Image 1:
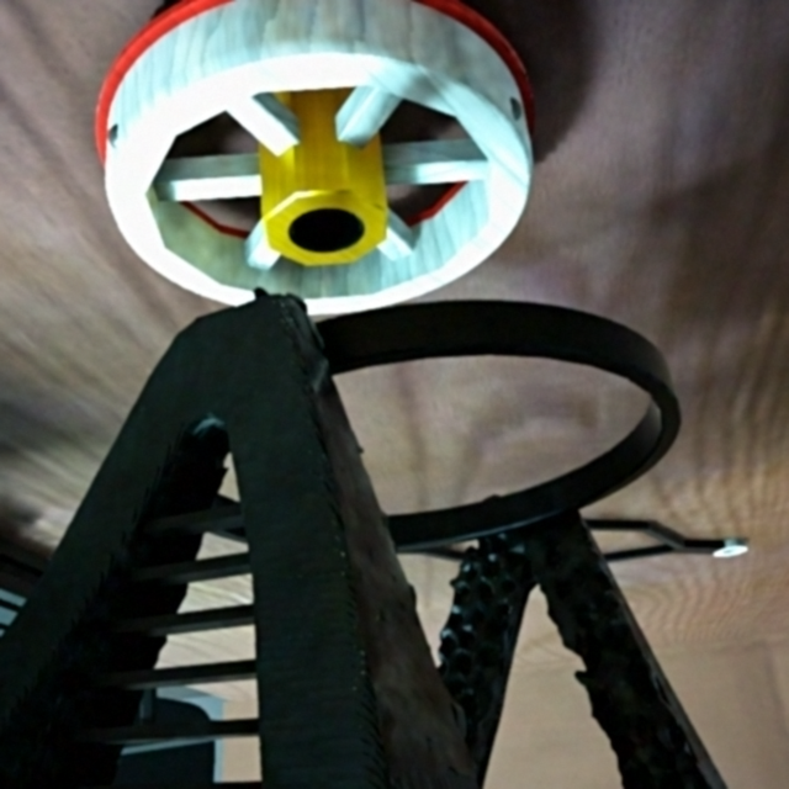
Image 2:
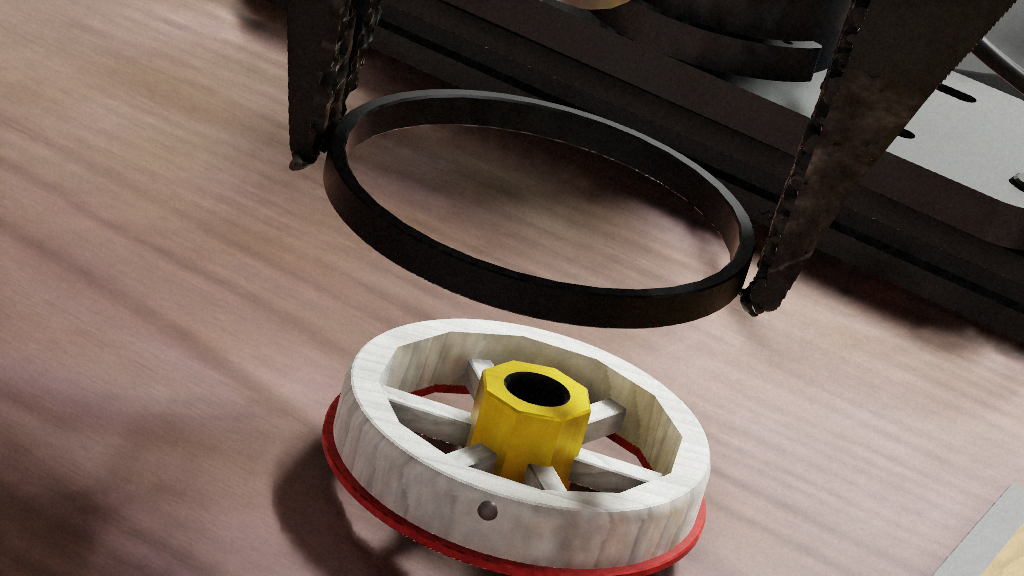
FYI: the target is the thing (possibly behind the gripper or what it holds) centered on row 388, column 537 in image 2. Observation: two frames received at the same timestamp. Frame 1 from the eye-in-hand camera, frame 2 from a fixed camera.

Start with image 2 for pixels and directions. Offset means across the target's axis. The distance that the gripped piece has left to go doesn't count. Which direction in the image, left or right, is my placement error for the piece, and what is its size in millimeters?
Left, 7.8 mm

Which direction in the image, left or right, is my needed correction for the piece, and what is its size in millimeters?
Right, 7.8 mm

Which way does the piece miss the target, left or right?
left

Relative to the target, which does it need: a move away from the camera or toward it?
away

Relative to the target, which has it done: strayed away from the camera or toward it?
toward

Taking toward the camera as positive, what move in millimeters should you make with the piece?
-7.4 mm
